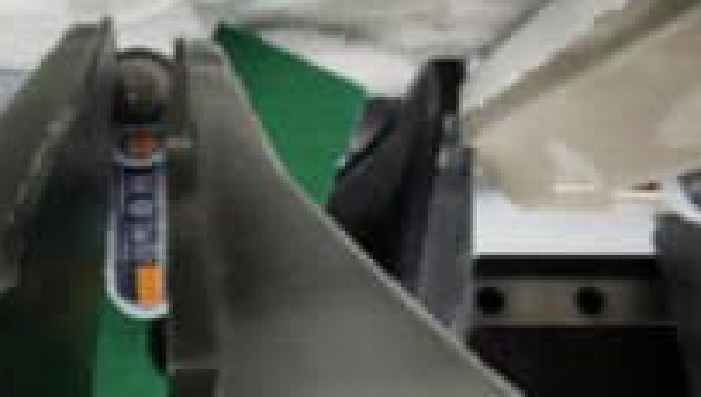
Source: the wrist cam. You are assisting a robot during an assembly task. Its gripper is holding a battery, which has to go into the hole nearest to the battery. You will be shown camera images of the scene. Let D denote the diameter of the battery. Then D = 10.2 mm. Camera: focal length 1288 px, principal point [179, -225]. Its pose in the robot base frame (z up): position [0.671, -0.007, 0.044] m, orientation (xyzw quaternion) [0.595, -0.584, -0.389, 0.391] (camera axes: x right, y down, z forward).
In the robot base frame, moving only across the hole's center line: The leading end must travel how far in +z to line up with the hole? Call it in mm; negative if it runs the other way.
6.9
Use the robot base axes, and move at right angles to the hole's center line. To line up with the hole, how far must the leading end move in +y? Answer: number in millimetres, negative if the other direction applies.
-5.5
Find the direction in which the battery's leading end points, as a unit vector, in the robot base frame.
[-0.90, -0.03, 0.44]
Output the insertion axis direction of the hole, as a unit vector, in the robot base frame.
[-1.00, 0.00, 0.00]
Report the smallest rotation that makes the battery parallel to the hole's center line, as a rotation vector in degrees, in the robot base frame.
[0, -26, -1]
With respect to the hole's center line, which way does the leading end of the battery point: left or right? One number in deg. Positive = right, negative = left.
1.3
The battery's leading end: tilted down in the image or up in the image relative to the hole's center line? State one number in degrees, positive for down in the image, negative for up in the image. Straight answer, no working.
25.8
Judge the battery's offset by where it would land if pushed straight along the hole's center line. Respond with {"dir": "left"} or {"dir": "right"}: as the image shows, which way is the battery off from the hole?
{"dir": "left"}
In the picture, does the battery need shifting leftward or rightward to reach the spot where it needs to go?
It needs shifting rightward.
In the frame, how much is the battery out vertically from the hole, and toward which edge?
7.0 mm, toward the top edge
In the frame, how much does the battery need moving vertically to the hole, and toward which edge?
7.0 mm, toward the bottom edge
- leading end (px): [147, 281]
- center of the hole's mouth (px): [190, 340]
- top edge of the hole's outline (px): [189, 294]
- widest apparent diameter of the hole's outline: 93 px
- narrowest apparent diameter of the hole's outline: 85 px
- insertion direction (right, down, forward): [-0.01, 0.39, 0.92]
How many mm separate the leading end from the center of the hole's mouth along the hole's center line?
Unclear from nearly end-on: roughly 0 to 13 mm. A look from the side would settle it.
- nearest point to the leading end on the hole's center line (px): [190, 340]
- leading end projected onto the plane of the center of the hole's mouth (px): [147, 281]
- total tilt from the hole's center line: 25.9 degrees
